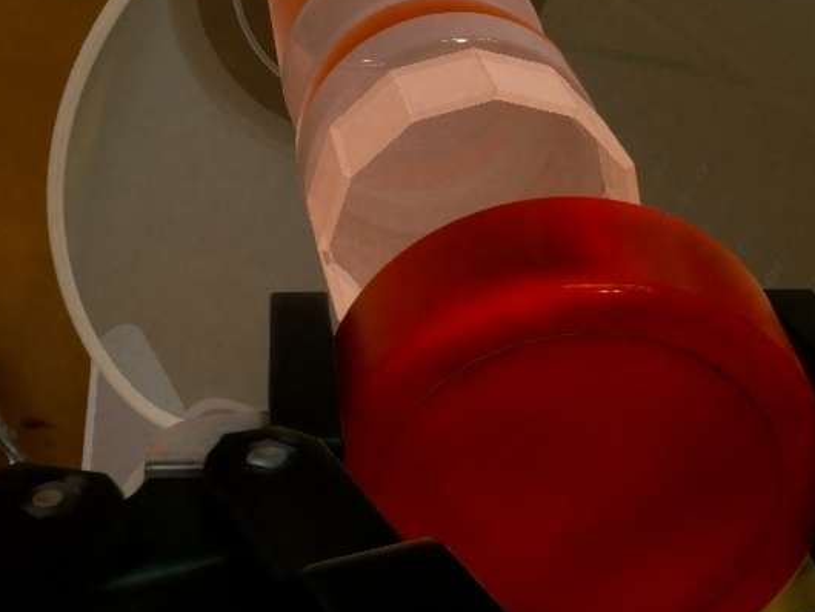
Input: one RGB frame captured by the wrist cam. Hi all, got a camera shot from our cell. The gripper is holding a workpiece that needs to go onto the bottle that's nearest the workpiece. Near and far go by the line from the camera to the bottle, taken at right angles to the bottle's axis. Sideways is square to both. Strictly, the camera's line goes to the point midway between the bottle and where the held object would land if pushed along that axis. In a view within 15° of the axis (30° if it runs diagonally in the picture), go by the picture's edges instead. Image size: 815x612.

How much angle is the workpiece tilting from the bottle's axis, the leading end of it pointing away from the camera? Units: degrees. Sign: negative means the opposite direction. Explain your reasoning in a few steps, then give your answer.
Leading end at [551, 398]
10 mm back along its center line: [564, 451]
If it were straight, that would be at [574, 452]
The difference has a component of 4.1 px toward the camera
At about 6.91 px/mm, that's 4.1 / 6.91 = 0.6 mm
Its rear end leans asin(0.6 / 10) = 3° that way, so its leading end points away from the camera
Final answer: 3

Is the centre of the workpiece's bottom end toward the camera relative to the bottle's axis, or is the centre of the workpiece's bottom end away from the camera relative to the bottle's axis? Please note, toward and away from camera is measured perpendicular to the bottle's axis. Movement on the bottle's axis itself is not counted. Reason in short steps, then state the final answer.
Leading end at [551, 398], bottle at [483, 244]
Gap along the axis ≈ 40.7 mm
Pushed straight on, it lands at [479, 230]
Its miss has a component of 13.7 px toward the camera
Scale that way ≈ 5.85 px/mm
Offset = 13.7 / 5.85 = 2.3 mm
Final answer: toward

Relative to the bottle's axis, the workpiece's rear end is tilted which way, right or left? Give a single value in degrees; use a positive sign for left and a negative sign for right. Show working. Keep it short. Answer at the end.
Leading end at [551, 398]
10 mm back along its center line: [564, 451]
If it were straight, that would be at [574, 452]
The difference has a component of 8.3 px left
At about 8.99 px/mm, that's 8.3 / 8.99 = 0.9 mm
Its rear end leans asin(0.9 / 10) = 5° that way, so its leading end points right
Final answer: 5

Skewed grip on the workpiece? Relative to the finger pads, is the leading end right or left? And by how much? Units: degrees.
right, 2 degrees

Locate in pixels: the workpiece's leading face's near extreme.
[471, 209]

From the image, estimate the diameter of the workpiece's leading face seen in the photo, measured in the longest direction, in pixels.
467 px

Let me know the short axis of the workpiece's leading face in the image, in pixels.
376 px

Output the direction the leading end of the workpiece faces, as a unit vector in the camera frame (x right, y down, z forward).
[0.00, -0.44, 0.90]
